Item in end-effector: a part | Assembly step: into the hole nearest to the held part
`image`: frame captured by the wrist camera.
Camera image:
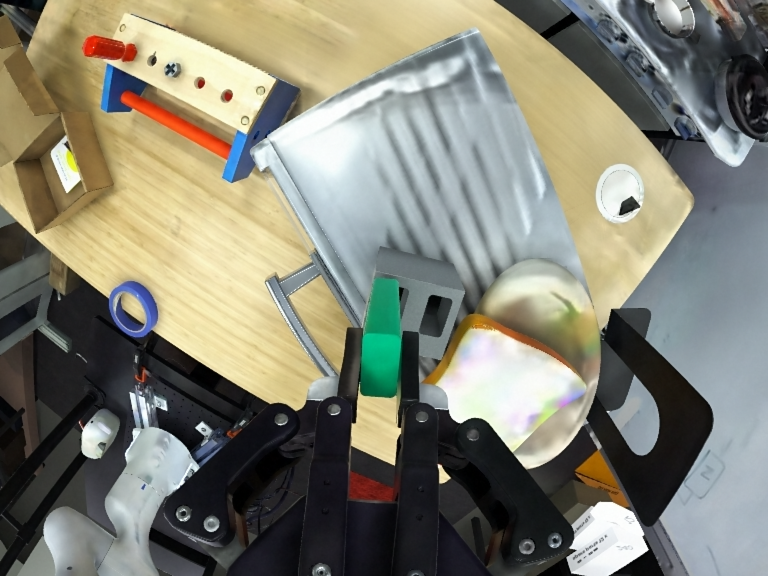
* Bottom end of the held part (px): [384, 300]
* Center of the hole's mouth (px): [392, 307]
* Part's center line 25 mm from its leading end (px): [383, 314]
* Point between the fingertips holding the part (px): [381, 344]
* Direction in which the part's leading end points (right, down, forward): [0.02, -0.26, 0.97]
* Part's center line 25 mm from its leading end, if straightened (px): [383, 319]
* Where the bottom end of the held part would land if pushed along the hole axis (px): [385, 295]

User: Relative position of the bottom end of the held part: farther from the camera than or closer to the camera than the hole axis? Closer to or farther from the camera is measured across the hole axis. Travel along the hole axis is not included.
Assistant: Closer

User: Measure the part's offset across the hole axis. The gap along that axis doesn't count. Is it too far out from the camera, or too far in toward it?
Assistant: Too far in toward the camera, 7.7 mm.

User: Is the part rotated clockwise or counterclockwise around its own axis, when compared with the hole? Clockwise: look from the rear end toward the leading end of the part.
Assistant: Counterclockwise

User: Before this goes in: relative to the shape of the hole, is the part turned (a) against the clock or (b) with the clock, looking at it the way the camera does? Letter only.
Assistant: a

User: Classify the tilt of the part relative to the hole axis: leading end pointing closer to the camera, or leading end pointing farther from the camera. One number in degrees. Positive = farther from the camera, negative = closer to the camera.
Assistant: 7

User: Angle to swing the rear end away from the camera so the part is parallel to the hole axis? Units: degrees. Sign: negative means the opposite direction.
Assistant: 7
